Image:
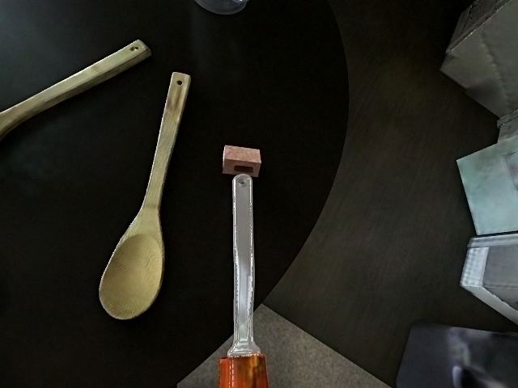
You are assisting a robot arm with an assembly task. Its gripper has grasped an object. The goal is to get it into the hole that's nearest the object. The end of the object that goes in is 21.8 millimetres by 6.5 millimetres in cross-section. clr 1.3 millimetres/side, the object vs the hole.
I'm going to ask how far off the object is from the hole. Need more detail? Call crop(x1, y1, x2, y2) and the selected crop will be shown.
crop(180, 130, 290, 240)
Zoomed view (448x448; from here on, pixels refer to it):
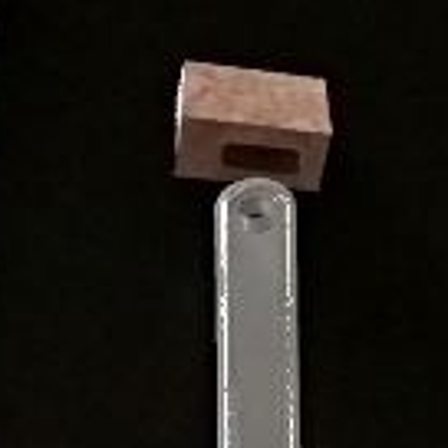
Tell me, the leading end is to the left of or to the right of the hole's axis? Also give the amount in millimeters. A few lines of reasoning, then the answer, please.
Leading end at (254, 183), hole at (262, 159)
Gap along the axis ≈ 18.0 mm
Pushed straight in, it lands at (253, 145)
Its miss has a component of 7.8 px left
Scale that way ≈ 3.46 px/mm
Offset = 7.8 / 3.46 = 2.3 mm
Final answer: 2.3 mm left
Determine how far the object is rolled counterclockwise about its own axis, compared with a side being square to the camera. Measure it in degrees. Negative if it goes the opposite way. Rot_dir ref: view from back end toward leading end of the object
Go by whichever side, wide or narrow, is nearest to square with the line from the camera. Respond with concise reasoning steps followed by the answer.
Across its leading end, its midline runs from (234, 185) to (275, 181)
Square to the camera, that would run from (234, 183) to (275, 182)
So it's rolled about 7° counterclockwise
Final answer: 7
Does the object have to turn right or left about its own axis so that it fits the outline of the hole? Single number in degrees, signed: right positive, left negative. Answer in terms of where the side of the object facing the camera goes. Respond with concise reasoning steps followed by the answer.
Across its leading end, its midline runs from (234, 185) to (275, 181)
Matched to the hole, that would run from (234, 181) to (275, 185)
So it's rolled about 17° left
Final answer: 17
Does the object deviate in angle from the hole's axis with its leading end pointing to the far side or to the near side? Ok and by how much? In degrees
8° to the near side
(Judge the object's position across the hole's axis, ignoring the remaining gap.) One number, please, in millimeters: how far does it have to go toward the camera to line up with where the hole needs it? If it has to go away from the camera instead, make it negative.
-4.9 mm
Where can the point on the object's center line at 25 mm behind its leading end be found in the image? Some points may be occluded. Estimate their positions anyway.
(256, 252)
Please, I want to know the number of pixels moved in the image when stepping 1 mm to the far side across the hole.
2.8
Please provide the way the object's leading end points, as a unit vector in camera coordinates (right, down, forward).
[-0.06, -0.77, 0.64]
